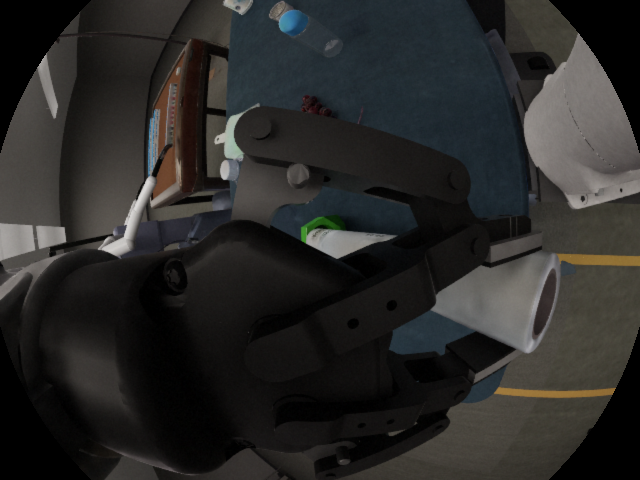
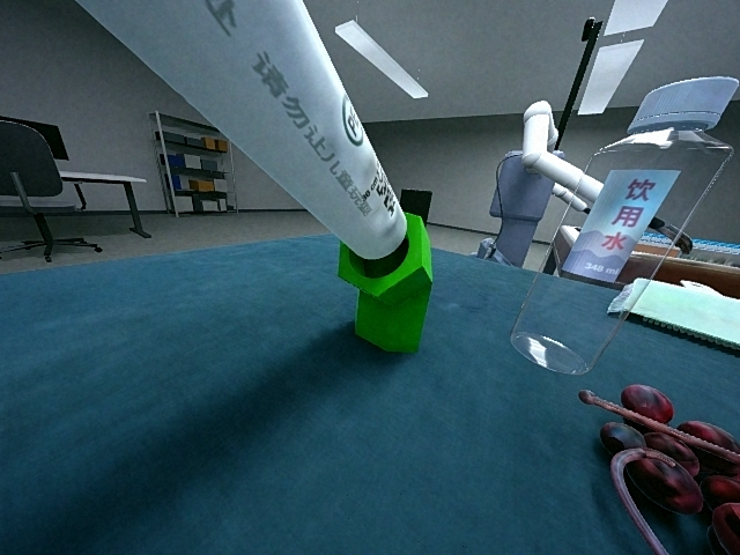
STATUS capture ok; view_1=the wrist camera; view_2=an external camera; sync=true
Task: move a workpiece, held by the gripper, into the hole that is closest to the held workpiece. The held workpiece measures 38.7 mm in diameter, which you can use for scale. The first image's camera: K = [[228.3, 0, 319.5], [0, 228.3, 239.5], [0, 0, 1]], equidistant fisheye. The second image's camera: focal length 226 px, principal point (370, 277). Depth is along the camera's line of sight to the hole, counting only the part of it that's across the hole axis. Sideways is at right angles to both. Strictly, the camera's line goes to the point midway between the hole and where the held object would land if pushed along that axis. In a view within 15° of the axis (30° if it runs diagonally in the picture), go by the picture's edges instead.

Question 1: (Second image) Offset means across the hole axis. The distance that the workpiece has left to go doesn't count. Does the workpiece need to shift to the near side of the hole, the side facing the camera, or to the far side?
near

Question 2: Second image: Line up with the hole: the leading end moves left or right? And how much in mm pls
left, 6.2 mm

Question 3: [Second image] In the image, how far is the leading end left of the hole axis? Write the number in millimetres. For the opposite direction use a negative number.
-6.2
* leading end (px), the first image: (318, 241)
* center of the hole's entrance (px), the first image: (324, 237)
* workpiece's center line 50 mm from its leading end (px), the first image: (329, 244)
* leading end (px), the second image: (377, 231)
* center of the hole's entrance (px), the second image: (377, 247)
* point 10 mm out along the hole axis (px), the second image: (371, 240)
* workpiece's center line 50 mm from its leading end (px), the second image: (335, 176)
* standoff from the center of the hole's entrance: 0.7 mm
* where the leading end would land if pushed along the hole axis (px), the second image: (377, 232)
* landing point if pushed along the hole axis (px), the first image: (318, 241)
